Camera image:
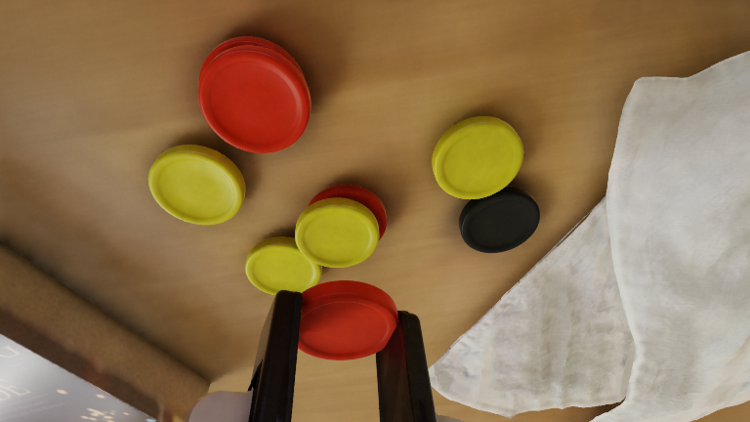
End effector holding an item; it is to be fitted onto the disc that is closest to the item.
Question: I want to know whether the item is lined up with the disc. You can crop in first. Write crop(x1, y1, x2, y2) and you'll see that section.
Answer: crop(210, 90, 510, 390)
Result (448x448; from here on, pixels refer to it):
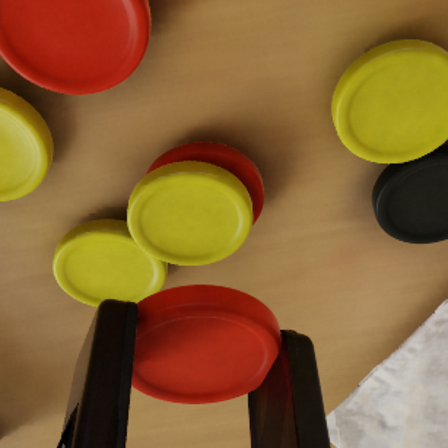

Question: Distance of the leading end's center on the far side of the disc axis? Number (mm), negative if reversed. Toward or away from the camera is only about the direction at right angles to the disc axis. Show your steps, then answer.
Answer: Leading end at (198, 335), disc at (190, 223)
Gap along the axis ≈ 38.7 mm
Pushed straight on, it lands at (199, 206)
Its miss has a component of 16.6 px to the near side
Scale that way ≈ 3.02 px/mm
Offset = 16.6 / 3.02 = 5.5 mm
=> -5.5

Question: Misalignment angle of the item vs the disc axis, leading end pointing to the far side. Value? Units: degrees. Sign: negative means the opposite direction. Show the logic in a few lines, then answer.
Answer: If it were straight, the item would be seen about 53° from end-on
It's seen about 54° from end-on
Its tail end leans 54 - 53 = 1° to the far side, so its leading end points to the near side
=> -1

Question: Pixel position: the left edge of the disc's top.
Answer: (126, 223)

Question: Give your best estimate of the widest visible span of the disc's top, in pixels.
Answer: 127

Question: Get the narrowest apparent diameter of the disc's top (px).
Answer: 94

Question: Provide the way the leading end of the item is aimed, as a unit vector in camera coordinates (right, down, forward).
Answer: [-0.07, -0.63, 0.77]

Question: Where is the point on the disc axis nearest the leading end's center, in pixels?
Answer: (187, 353)

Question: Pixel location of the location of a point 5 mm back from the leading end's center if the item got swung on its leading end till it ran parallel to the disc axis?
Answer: (198, 357)
